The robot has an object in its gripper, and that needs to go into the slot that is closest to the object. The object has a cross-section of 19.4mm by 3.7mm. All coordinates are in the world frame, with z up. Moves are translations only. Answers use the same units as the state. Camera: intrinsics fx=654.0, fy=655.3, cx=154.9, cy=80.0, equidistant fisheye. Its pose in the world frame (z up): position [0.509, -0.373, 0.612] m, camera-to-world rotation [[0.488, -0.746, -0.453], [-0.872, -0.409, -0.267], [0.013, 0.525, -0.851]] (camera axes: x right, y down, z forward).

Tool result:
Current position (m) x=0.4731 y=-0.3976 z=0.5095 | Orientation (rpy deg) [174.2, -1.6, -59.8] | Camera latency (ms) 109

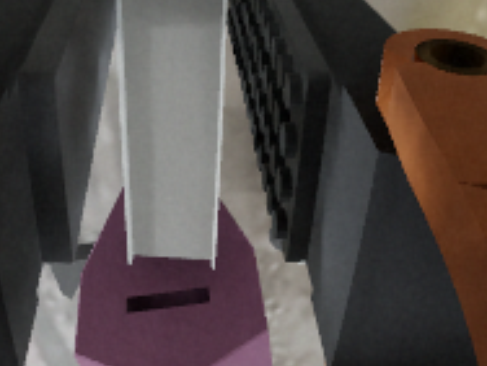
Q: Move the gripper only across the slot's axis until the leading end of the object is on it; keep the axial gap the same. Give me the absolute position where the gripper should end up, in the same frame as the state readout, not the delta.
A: x=0.4707 y=-0.3947 z=0.5076

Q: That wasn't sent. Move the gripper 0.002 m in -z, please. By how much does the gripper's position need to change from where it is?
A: x=0.0000 y=0.0000 z=-0.0020
